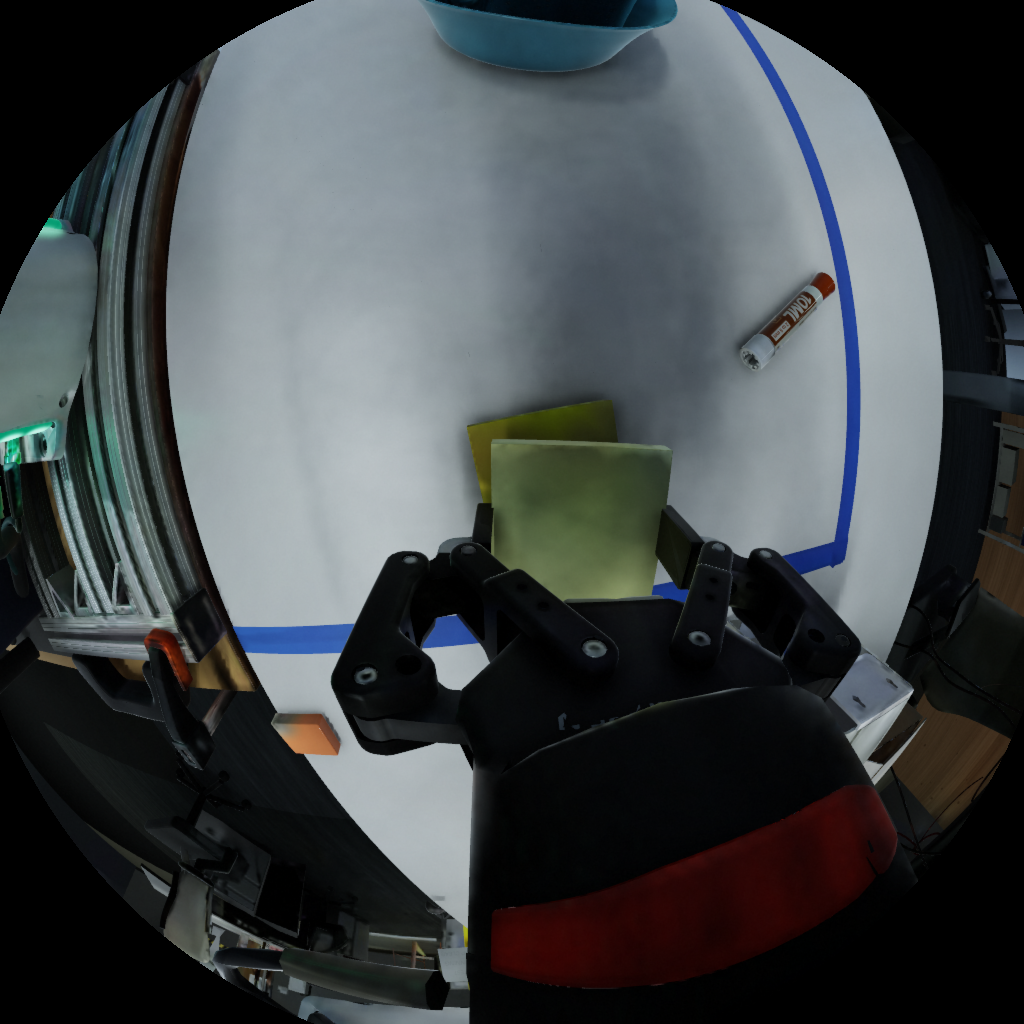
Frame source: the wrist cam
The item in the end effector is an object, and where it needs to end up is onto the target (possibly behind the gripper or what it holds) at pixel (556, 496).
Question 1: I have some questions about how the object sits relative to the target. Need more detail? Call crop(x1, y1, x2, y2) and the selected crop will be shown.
crop(420, 330, 760, 670)
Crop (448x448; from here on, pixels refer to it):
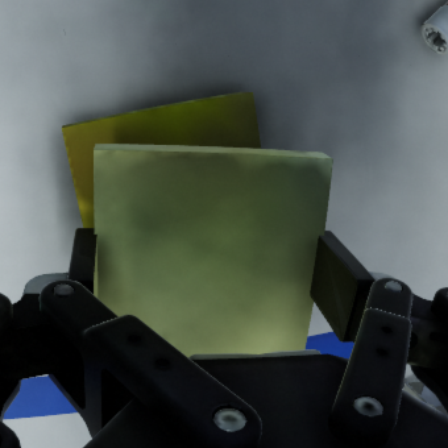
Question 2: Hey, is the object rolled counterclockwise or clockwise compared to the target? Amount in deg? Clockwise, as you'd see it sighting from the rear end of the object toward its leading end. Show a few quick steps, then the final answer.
Across its leading end, its midline runs from (95, 255) to (311, 257)
Matched to the target, that would run from (97, 276) to (312, 236)
So it's rolled about 12° clockwise
=> 12 degrees clockwise
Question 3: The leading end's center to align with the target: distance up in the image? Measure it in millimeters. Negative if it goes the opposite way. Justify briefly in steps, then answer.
Leading end at (207, 256), target at (179, 219)
Gap along the axis ≈ 31.4 mm
Pushed straight on, it lands at (187, 231)
Its miss has a component of 12.1 px down in the image
Scale that way ≈ 2.41 px/mm
Offset = 12.1 / 2.41 = 5.0 mm
=> +5.0
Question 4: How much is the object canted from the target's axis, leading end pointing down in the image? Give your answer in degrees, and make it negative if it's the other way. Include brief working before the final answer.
Leading end at (207, 256)
10 mm back along its center line: (212, 267)
If it were straight, that would be at (215, 266)
The difference has a component of 1.5 px down in the image
At about 2.89 px/mm, that's 1.5 / 2.89 = 0.5 mm
Its rear end leans asin(0.5 / 10) = 3° that way, so its leading end points up in the image
=> -3
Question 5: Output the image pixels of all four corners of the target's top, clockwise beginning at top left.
(60, 127), (253, 90), (278, 298), (108, 339)
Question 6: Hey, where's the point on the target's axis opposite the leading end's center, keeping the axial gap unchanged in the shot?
(199, 242)
